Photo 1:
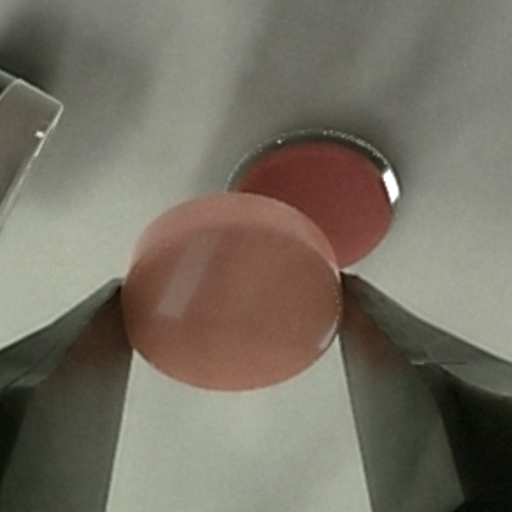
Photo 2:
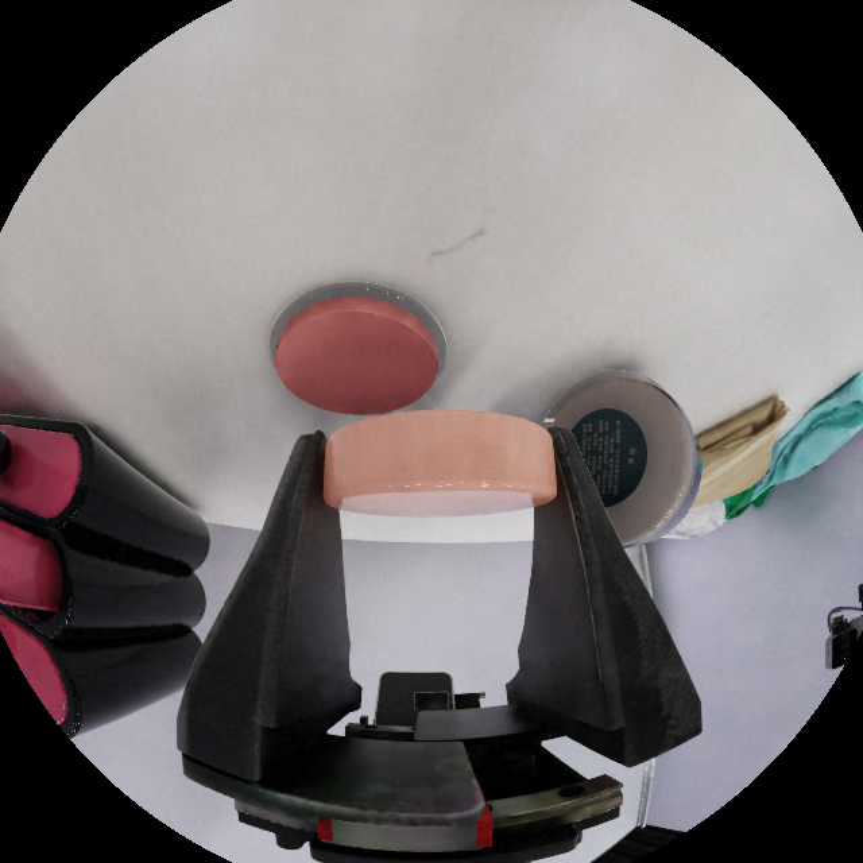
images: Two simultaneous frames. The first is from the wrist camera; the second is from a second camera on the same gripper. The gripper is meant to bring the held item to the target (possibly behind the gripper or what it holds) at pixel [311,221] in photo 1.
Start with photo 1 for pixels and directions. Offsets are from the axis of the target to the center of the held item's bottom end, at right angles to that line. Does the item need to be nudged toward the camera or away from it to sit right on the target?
Away from it
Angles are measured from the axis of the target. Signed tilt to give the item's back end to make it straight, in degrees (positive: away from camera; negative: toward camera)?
+8°
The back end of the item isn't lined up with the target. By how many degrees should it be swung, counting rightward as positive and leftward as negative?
-3°
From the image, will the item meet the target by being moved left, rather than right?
No
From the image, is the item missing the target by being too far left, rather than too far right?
Yes
